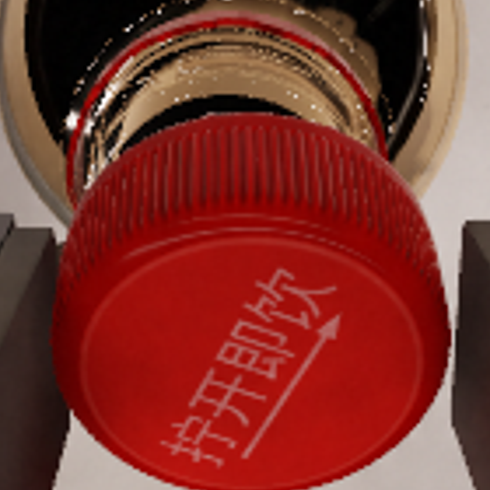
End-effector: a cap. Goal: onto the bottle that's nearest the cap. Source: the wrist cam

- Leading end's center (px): (248, 269)
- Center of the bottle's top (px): (227, 223)
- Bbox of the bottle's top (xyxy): [78, 76, 377, 356]
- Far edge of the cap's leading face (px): (247, 401)
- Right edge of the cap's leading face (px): (431, 268)
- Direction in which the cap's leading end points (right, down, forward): [-0.01, -0.62, 0.78]
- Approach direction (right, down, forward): [0.00, -0.39, 0.92]
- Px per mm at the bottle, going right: 11.9
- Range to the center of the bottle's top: 9.5 cm
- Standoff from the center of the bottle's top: 4.2 mm
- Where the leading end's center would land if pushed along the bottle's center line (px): (247, 250)

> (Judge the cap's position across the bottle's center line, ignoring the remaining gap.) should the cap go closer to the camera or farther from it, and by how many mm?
closer to the camera, 2.5 mm

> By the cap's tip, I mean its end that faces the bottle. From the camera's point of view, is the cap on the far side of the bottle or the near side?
The far side

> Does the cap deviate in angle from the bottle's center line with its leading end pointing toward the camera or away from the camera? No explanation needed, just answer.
Toward

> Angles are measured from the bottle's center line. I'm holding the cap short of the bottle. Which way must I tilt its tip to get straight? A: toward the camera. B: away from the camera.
B

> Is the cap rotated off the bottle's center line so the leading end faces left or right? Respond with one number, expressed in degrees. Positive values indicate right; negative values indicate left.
0
